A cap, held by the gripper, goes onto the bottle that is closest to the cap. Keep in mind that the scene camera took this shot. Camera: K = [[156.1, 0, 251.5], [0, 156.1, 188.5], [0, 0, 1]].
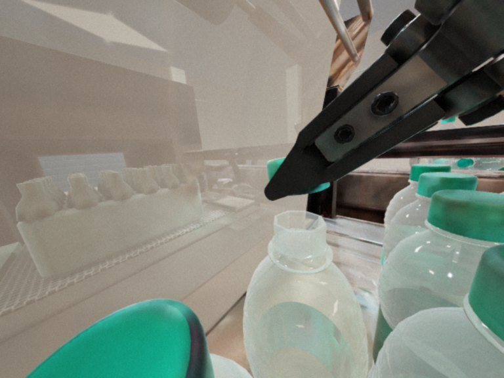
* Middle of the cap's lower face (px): (298, 188)
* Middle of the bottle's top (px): (298, 219)
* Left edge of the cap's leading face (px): (270, 191)
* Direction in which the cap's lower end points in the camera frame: [0.17, 0.97, 0.17]
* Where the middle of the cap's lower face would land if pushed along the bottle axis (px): (298, 210)

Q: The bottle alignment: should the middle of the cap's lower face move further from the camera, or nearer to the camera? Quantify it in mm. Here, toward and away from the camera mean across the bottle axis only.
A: 12.2 mm nearer

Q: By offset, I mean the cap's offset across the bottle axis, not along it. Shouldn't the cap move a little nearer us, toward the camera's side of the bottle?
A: Yes

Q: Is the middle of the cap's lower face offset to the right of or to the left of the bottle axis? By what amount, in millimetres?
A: 0.3 mm right

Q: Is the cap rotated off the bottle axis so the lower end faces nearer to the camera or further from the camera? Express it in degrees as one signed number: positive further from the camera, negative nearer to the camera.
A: -2

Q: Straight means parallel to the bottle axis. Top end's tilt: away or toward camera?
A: away

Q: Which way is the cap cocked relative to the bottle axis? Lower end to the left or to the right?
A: Right

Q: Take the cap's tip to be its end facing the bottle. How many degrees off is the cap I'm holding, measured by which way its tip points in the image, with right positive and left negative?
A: 6°
